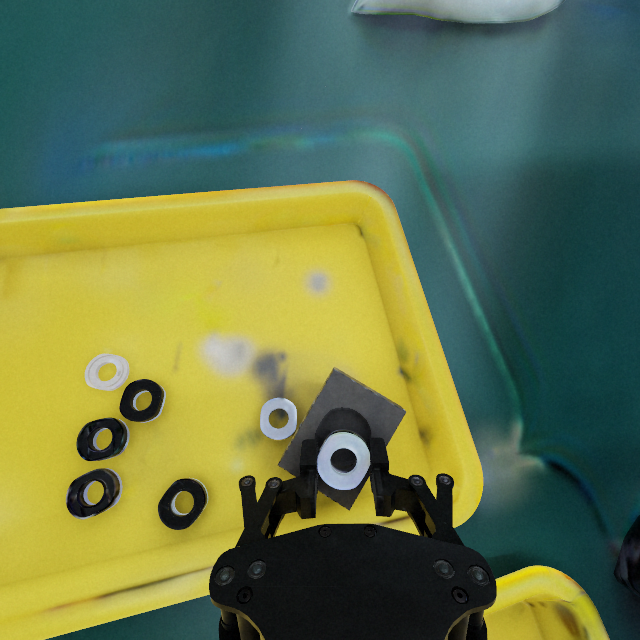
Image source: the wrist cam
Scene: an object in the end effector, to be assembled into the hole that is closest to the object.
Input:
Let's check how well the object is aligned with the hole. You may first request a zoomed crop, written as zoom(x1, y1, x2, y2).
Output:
zoom(230, 350, 400, 520)
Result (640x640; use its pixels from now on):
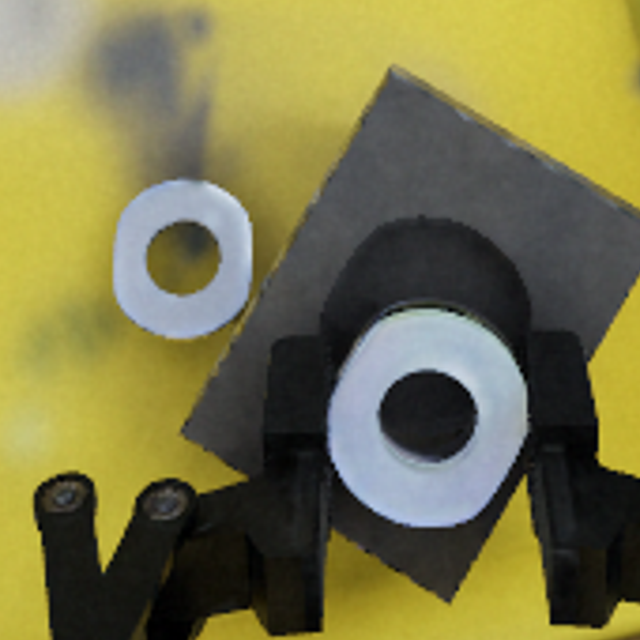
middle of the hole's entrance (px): (424, 325)
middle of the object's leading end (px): (425, 396)
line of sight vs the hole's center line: 15.4 degrees
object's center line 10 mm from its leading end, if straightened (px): (427, 422)
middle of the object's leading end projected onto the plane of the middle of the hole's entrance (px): (425, 386)

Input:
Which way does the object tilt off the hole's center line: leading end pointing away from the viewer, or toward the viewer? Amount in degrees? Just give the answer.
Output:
0.5 degrees toward

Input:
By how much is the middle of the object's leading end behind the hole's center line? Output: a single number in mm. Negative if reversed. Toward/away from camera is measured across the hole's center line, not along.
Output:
9

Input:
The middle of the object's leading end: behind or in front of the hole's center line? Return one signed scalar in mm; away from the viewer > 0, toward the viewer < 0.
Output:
9
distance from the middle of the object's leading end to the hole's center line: 9 mm
